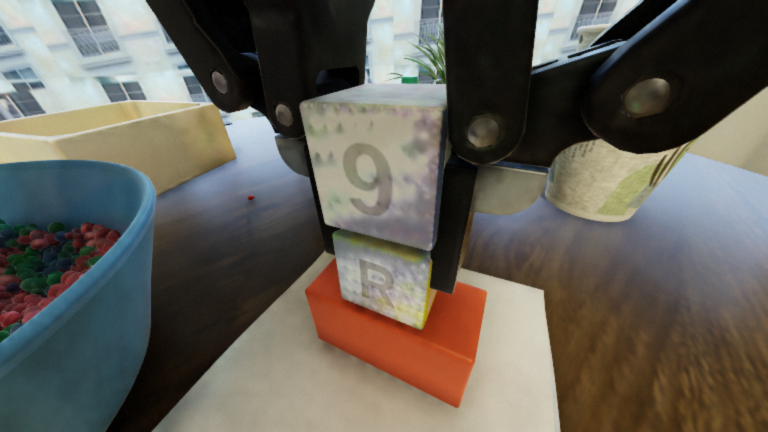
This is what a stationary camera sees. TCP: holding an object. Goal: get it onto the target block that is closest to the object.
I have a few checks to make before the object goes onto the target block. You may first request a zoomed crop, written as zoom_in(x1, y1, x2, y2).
zoom_in(280, 40, 580, 340)
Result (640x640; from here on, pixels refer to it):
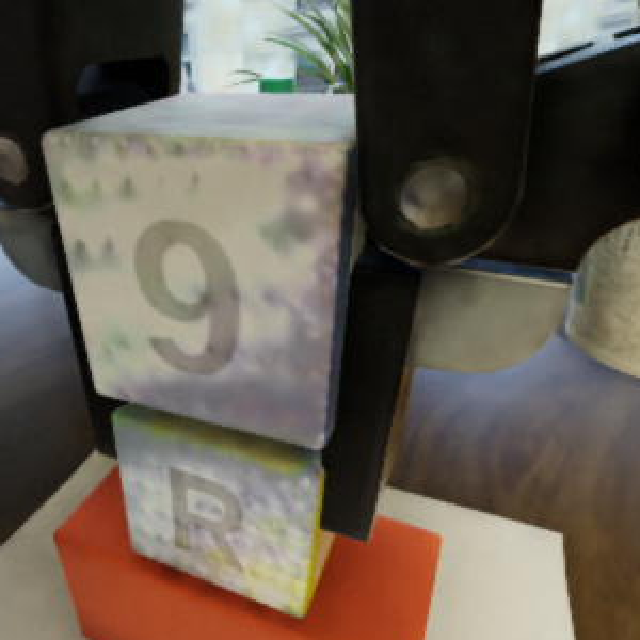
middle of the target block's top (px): (251, 380)
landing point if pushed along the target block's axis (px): (247, 389)
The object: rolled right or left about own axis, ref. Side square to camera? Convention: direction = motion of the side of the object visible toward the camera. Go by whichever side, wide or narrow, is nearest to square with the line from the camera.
left
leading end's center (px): (247, 360)
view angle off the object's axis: 58°
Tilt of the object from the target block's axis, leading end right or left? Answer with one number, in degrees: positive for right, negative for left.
1
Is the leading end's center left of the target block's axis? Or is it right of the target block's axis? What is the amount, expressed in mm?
left, 0.5 mm
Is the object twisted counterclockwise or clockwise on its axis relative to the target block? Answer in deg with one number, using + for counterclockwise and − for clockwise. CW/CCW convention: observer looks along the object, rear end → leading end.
0
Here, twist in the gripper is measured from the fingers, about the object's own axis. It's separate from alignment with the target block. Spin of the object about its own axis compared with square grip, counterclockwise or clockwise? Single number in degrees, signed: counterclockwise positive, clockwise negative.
0
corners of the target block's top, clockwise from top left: (106, 412), (205, 317), (376, 352), (321, 476)
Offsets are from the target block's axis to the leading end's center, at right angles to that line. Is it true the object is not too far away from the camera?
Yes
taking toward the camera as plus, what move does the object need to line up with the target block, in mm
-2.2 mm
